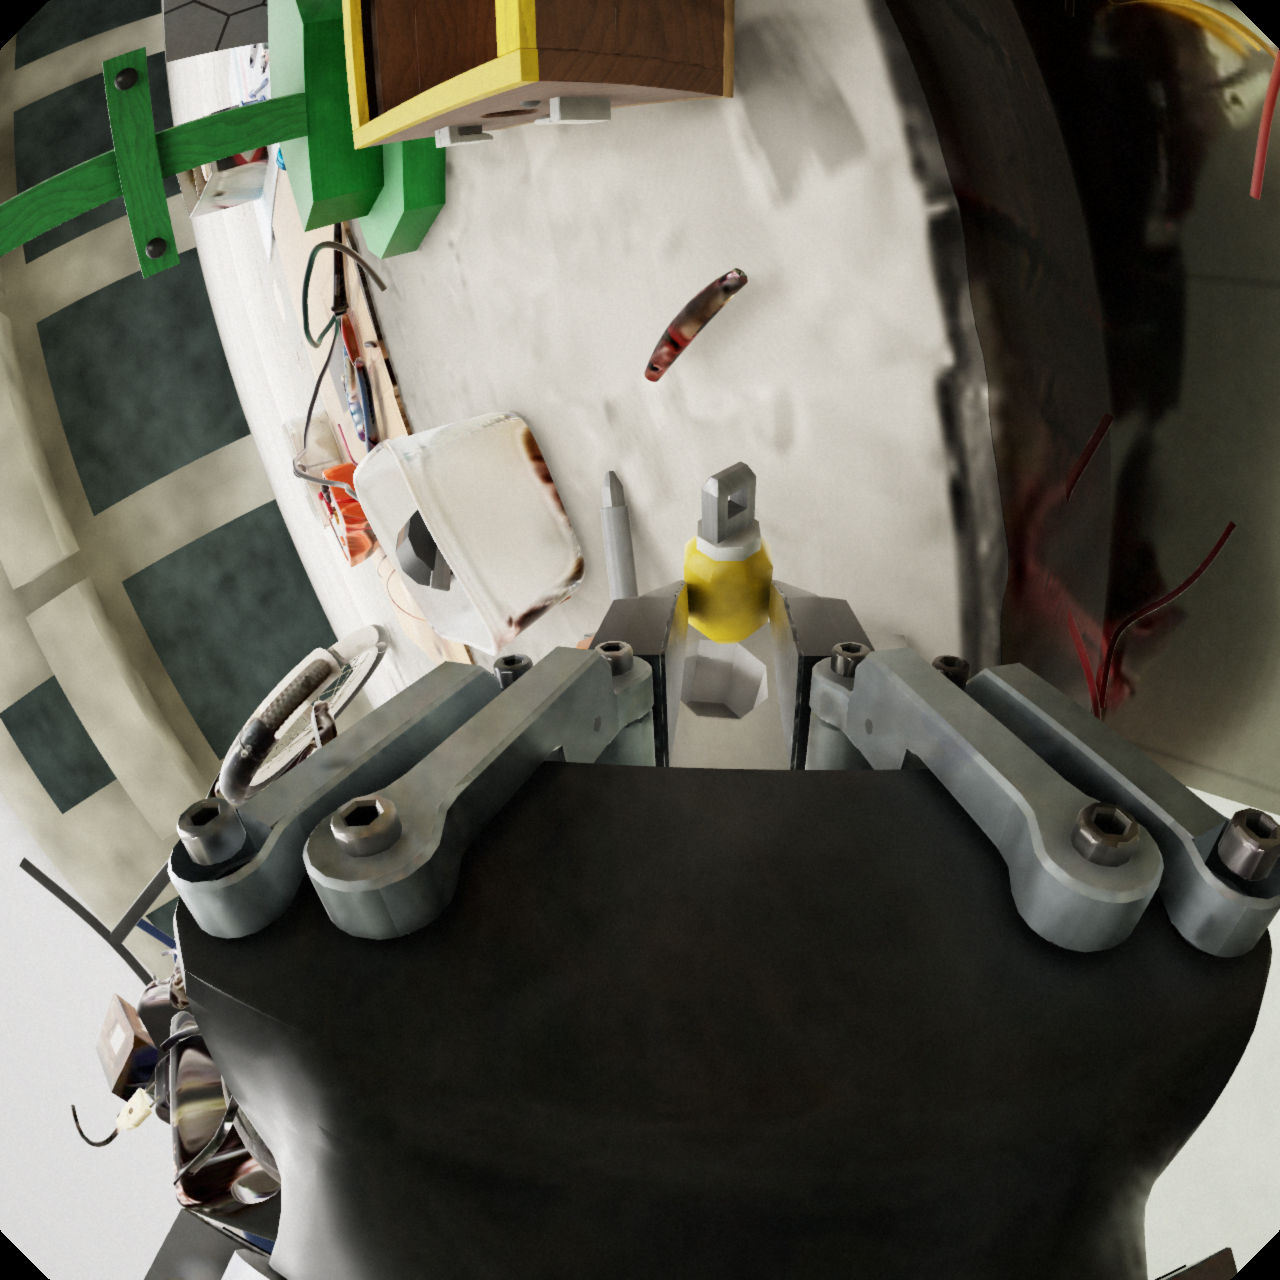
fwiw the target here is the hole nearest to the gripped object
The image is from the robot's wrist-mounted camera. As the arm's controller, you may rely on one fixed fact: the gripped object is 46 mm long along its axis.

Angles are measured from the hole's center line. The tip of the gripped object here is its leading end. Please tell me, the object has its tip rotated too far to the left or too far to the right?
Too far to the right.

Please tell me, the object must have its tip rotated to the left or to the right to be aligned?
To the left.

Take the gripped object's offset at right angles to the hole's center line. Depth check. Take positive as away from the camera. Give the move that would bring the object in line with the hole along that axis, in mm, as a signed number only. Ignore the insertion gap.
-8.1
